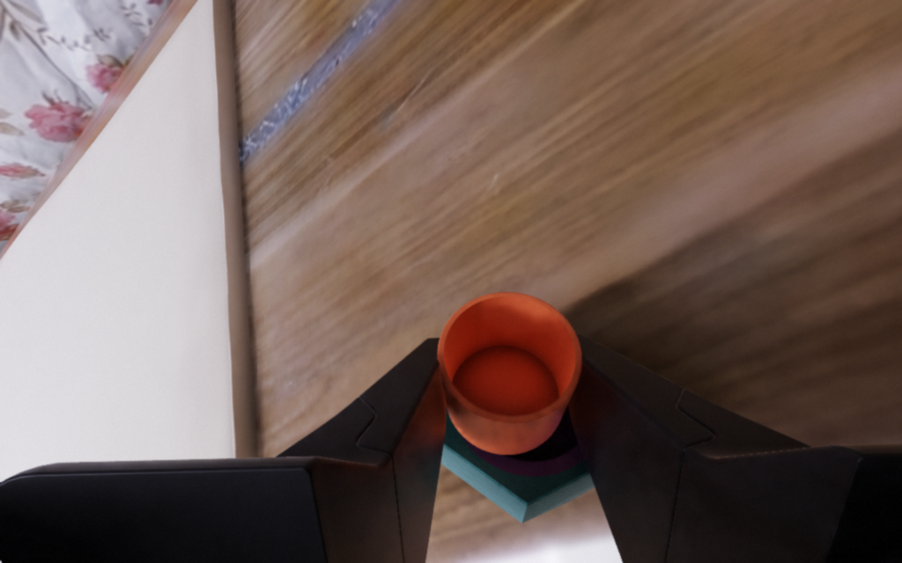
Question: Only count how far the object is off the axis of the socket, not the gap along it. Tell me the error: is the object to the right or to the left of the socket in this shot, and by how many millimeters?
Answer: To the left, 5.7 millimeters

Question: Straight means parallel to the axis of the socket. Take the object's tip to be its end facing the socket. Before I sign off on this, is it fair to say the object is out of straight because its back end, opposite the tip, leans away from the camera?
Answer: No

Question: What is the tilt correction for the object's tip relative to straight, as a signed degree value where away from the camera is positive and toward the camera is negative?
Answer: -1.8°

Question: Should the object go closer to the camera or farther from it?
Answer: Farther
